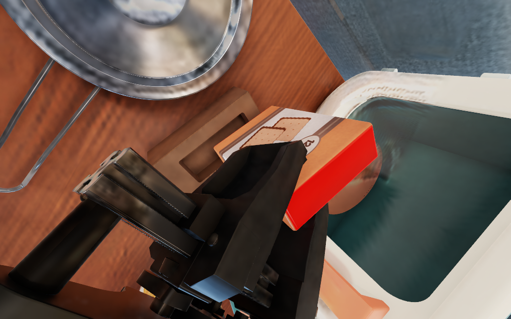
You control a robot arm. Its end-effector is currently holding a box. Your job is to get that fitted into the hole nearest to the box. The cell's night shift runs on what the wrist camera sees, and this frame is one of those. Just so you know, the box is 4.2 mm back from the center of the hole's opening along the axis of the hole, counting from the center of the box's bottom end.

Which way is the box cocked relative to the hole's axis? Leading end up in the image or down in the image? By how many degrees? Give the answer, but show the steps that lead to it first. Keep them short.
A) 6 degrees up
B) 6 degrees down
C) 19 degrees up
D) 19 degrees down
Leading end at [248, 136]
50 mm back along its center line: [296, 158]
If it were straight, that would be at [291, 169]
The difference has a component of 9.3 px up in the image
At about 1.92 px/mm, that's 9.3 / 1.92 = 4.8 mm
Its back end leans asin(4.8 / 50) = 6° that way, so its leading end points down in the image
Final answer: B
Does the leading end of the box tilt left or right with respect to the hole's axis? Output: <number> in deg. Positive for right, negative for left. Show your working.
Leading end at [248, 136]
50 mm back along its center line: [296, 158]
If it were straight, that would be at [291, 169]
The difference has a component of 4.4 px right
At about 1.85 px/mm, that's 4.4 / 1.85 = 2.4 mm
Its back end leans asin(2.4 / 50) = 3° that way, so its leading end points left
Final answer: -3
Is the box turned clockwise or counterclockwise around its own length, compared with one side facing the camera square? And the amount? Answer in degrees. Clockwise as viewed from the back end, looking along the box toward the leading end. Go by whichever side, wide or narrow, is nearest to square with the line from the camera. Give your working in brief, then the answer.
Across its leading end, its midline runs from [219, 157] to [276, 116]
Square to the camera, that would run from [233, 168] to [264, 102]
So it's rolled about 32° clockwise
Final answer: Clockwise, 32 degrees
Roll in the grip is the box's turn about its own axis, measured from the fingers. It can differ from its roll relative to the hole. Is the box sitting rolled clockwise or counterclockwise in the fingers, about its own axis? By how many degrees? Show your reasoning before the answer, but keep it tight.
Across its leading end, its midline runs from [219, 157] to [276, 116]
Square in the fingers, that would run from [221, 160] to [274, 112]
So it's rolled about 6° clockwise
Final answer: Clockwise, 6 degrees
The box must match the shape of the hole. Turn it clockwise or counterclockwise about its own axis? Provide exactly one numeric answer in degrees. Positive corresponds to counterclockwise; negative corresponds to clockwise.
+5
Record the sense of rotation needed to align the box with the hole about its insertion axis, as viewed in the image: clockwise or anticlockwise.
anticlockwise
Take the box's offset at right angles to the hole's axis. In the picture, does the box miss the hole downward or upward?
It misses upward in the picture.
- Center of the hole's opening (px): [220, 148]
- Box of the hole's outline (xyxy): [177, 111, 258, 183]
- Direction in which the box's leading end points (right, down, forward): [-0.46, -0.30, 0.83]
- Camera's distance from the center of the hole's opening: 14.0 cm
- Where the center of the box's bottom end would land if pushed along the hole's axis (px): [246, 134]
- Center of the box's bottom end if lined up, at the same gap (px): [222, 150]
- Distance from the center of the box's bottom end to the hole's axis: 19.8 mm
